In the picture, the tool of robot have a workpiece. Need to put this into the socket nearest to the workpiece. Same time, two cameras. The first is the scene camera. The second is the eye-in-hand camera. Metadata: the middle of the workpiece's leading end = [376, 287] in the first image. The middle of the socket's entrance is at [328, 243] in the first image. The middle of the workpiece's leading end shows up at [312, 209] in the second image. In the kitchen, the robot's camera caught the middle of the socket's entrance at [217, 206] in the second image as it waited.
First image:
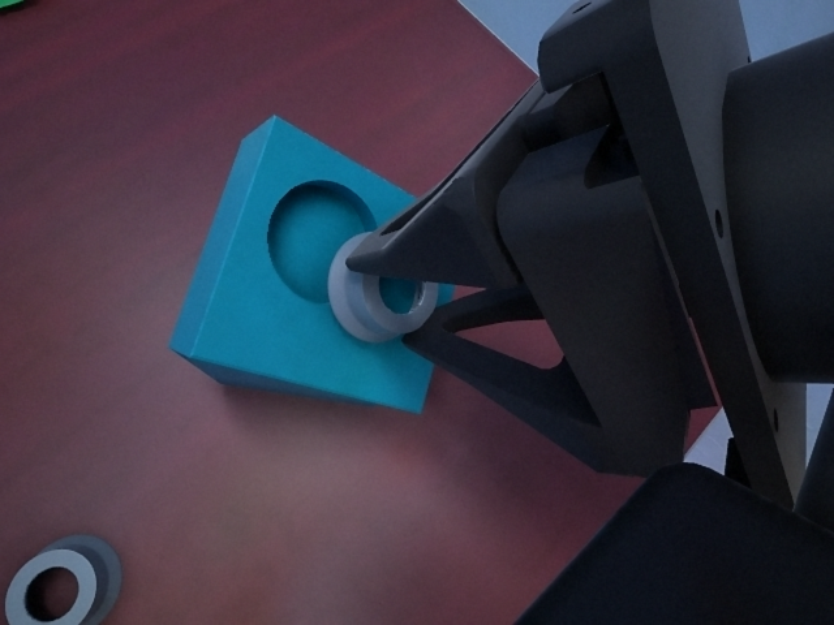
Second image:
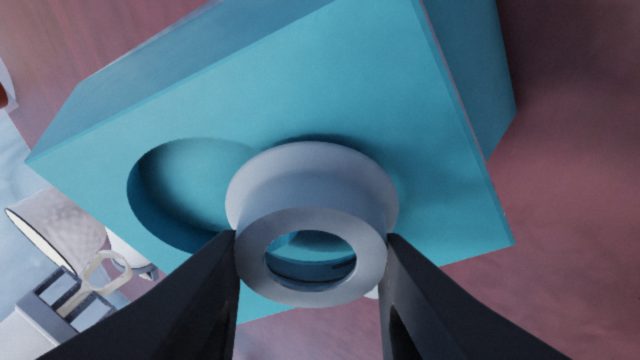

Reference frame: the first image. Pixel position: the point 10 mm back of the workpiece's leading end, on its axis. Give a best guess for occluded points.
[393, 286]

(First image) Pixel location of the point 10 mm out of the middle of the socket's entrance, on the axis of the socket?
[342, 240]

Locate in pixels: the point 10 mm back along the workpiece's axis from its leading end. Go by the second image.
[311, 243]

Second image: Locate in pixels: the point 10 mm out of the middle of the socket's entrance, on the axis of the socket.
[210, 239]

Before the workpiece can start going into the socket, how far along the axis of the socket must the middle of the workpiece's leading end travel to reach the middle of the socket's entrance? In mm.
3.2 mm

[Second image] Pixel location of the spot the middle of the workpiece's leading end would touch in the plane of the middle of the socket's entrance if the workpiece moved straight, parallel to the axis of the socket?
[312, 199]

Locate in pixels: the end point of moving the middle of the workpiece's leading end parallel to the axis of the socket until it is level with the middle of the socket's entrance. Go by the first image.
[371, 287]

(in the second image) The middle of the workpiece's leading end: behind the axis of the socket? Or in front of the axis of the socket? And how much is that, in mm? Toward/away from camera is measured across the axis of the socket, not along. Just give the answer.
In front, 6.0 mm

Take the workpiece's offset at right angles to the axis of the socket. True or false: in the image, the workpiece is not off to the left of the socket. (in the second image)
True

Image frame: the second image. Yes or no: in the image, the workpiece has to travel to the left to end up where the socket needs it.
Yes

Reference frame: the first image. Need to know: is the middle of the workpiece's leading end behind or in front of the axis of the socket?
Behind
